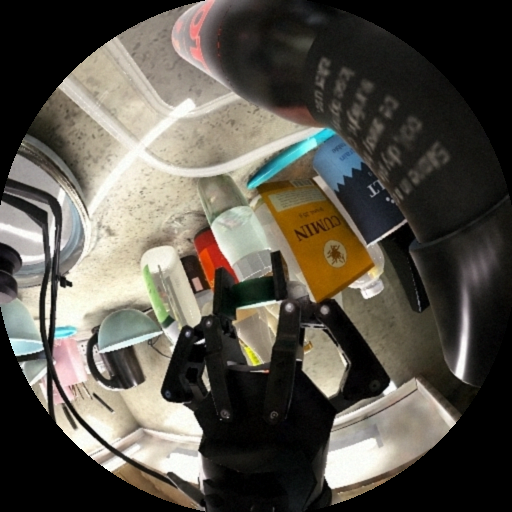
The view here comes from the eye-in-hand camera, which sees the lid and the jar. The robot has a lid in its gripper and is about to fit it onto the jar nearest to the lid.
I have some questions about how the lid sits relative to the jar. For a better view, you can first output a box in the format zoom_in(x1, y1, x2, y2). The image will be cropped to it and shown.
zoom_in(180, 230, 280, 330)
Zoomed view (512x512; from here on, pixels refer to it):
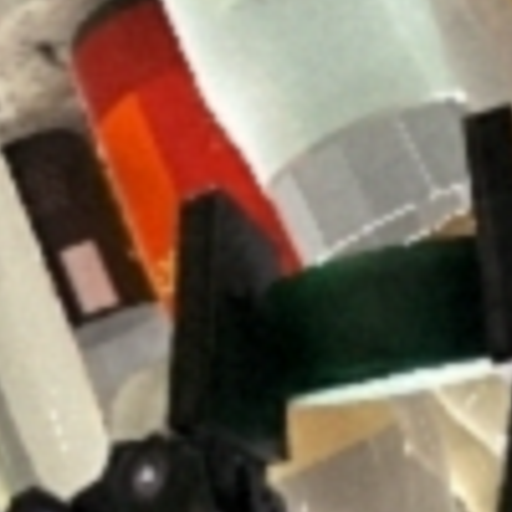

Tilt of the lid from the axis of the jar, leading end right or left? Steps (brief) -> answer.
Leading end at [395, 271]
10 mm back along its center line: [408, 333]
If it were straight, that would be at [424, 328]
The difference has a component of 16.3 px left
At about 6.52 px/mm, that's 16.3 / 6.52 = 2.5 mm
Its rear end leans asin(2.5 / 10) = 14° that way, so its leading end points right
Final answer: right

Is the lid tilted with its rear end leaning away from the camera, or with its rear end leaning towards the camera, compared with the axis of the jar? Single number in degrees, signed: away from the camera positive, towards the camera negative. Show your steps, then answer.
If it were straight, the lid would be seen about 84° from end-on
It's seen about 79° from end-on
Its rear end leans 84 - 79 = 5° towards the camera, so its leading end points away from the camera
Final answer: -5

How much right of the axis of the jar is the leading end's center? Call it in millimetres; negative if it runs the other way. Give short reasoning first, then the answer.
Leading end at [395, 271], jar at [406, 227]
Gap along the axis ≈ 6.2 mm
Pushed straight on, it lands at [377, 236]
Its miss has a component of 29.5 px left
Scale that way ≈ 6.27 px/mm
Offset = 29.5 / 6.27 = 4.7 mm
Final answer: -4.7

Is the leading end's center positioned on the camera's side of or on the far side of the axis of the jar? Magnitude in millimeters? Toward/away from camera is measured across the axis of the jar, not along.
Unclear from this view: probably between 25.0 mm to the camera's side and 1.0 mm to the camera's side. A closer look or another angle would help.
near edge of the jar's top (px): [400, 210]
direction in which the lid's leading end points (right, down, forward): [-0.20, -0.92, 0.34]
